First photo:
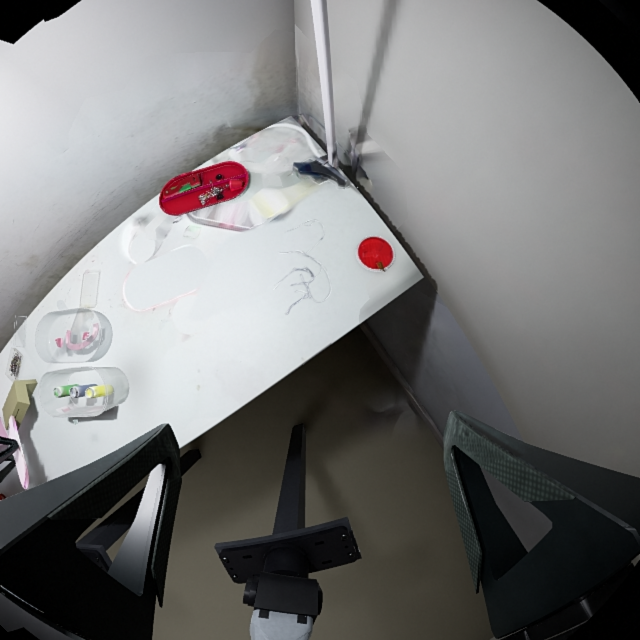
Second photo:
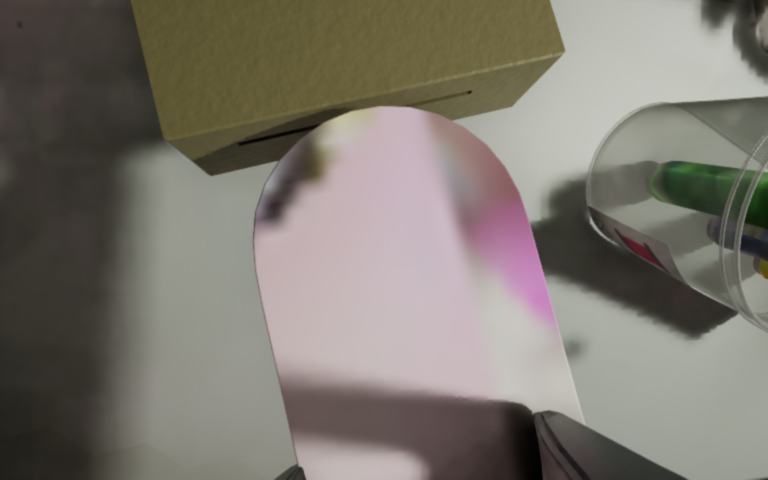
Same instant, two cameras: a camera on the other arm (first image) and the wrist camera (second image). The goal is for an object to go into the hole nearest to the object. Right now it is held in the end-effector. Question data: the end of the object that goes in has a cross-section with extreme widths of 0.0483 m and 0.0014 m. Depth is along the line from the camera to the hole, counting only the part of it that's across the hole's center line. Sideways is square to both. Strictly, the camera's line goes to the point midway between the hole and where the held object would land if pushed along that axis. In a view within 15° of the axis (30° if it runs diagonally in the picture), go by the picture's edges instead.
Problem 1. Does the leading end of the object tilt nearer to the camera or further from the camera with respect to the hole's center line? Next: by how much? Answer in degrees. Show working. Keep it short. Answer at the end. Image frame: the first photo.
If it were straight, the object would be seen about 50° from end-on
It's seen about 51° from end-on
Its back end leans 51 - 50 = 1° further from the camera, so its leading end points nearer to the camera
So: Nearer, 1°

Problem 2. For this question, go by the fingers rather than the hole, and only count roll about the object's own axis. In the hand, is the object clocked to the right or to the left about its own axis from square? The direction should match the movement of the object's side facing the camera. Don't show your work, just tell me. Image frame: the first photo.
Right

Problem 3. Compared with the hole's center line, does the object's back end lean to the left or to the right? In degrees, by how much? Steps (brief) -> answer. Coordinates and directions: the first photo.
Leading end at (9, 418)
50 mm back along its center line: (15, 443)
If it were straight, that would be at (15, 442)
The difference has a component of 0.2 px to the left
At about 0.53 px/mm, that's 0.2 / 0.53 = 0.4 mm
Its back end leans asin(0.4 / 50) = 0° that way
So: 0°

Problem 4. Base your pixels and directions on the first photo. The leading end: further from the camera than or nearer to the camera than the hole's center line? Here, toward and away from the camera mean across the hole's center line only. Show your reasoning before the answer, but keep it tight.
The first photo: leading end at (9, 418), hole at (15, 418)
The second photo: leading end at (357, 110), hole at (358, 117)
Let g be the gap along the axis, d the offset away from the first photo's camera, and s the offset to the right in the first photo
s ≈ -10.5 mm
In the first photo it looks -0.3 mm out along the axis: 0.77 g + 0.64 d + 0.01 s = -0.3
In the second photo it looks 0.2 mm across the axis (right is positive): -0.95 d + 0.32 s = 0.2
Solving: g = 2.9 mm, d = -3.7 mm
So: Nearer

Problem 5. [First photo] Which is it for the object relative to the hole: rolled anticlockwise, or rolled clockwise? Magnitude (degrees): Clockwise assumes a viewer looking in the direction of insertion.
Anticlockwise, 5°
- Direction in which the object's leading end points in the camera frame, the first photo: [-0.71, -0.58, 0.40]
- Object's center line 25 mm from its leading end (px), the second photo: (392, 246)
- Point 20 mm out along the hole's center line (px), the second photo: (384, 211)
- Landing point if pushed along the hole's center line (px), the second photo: (353, 95)
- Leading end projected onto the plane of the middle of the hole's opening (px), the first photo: (9, 417)
